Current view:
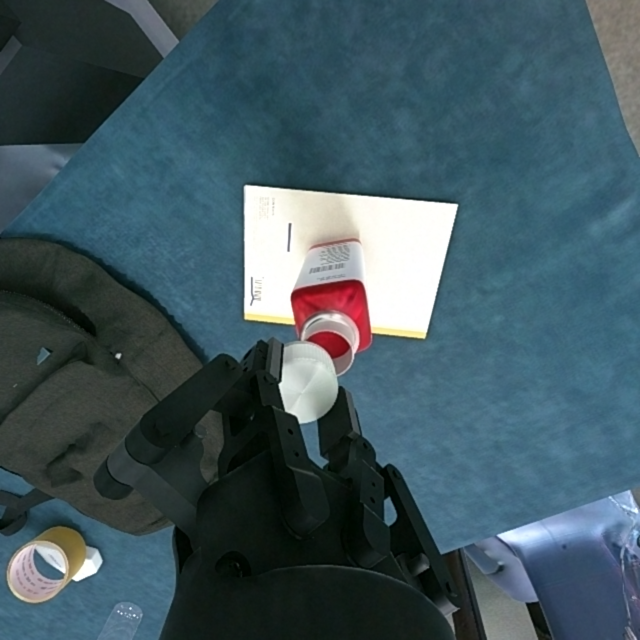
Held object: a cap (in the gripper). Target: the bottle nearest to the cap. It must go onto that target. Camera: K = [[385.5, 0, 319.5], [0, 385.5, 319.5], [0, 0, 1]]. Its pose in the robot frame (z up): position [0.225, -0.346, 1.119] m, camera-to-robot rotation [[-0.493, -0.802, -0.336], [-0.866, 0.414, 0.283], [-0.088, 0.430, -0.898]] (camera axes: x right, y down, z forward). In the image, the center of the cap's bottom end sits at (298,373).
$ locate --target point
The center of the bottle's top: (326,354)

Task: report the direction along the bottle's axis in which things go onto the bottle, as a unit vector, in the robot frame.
[0.00, 0.00, -1.00]
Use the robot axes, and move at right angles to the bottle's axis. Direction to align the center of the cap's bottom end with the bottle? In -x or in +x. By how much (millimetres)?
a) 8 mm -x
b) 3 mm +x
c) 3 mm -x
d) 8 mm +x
a
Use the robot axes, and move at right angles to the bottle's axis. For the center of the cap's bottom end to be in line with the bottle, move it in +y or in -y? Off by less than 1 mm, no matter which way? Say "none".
-y
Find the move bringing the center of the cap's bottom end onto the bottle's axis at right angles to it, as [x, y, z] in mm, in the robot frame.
[-8.2, -11.6, 0.0]
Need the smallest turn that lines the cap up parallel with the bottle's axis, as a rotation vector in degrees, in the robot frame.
[-13, 3, 0]
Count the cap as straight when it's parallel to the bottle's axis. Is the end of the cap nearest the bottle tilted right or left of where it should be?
left
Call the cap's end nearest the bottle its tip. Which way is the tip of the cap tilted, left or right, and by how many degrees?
Left, 12 degrees
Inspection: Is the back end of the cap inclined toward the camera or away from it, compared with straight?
The back end is inclined 6° toward the camera.
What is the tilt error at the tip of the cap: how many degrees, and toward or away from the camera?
6° away from the camera
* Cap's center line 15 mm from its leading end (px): (301,387)
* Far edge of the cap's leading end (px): (293,404)
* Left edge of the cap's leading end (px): (262,370)
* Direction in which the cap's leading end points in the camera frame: [-0.13, -0.37, 0.92]
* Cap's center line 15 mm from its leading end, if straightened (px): (294,389)
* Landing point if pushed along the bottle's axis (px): (304,351)
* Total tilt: 13 degrees
